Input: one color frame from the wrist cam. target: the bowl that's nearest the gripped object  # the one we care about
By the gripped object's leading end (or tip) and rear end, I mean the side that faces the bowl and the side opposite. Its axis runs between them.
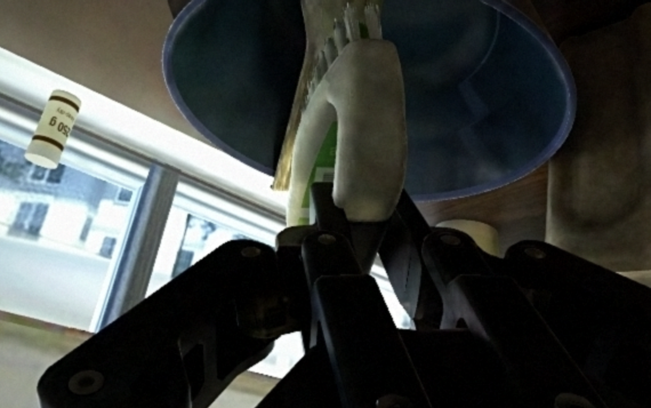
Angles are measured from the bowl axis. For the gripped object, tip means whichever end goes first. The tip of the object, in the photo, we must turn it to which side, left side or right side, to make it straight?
right
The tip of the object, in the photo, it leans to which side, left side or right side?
left
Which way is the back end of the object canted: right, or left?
It's canted right.
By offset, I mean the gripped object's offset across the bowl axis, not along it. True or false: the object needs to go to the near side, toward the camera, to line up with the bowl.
False
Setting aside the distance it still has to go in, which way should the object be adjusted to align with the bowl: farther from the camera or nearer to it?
Farther
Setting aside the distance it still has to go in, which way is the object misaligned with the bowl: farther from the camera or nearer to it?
Nearer
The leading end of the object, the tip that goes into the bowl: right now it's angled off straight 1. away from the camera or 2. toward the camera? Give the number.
1
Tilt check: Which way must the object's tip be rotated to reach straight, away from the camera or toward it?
The tip must be rotated 11° toward the camera.
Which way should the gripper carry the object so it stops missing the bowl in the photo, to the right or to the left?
It should carry it to the right.
